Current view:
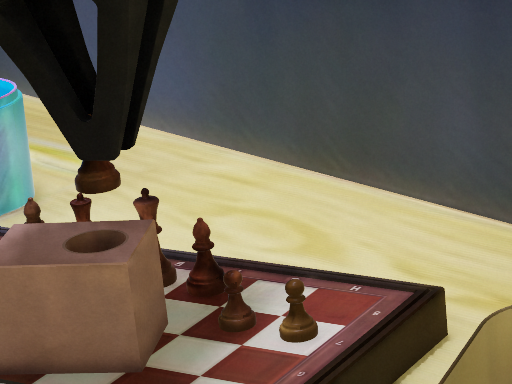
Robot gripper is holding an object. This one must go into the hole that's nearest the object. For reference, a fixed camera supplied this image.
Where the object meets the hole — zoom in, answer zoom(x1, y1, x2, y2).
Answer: zoom(20, 130, 170, 280)
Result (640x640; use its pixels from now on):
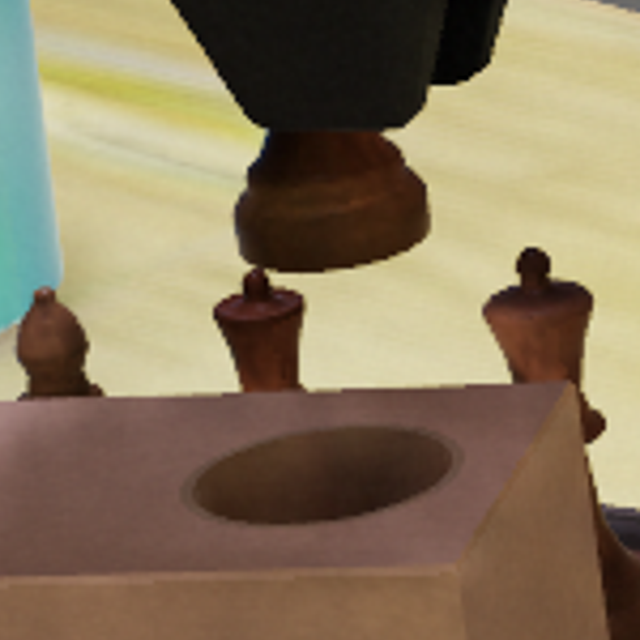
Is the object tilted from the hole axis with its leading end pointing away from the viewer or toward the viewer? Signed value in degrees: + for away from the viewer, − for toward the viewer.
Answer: -1.1
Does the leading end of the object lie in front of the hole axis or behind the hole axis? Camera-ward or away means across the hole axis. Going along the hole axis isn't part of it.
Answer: Behind
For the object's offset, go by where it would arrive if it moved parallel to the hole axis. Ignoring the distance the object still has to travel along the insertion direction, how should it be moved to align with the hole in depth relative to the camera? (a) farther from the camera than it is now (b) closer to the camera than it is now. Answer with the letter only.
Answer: b
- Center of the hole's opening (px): [322, 475]
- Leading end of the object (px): [335, 243]
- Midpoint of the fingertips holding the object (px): [371, 105]
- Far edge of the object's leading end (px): [331, 214]
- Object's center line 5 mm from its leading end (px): [326, 183]
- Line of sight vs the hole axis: 69.8°
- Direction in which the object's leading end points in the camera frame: [0.11, 0.94, 0.31]
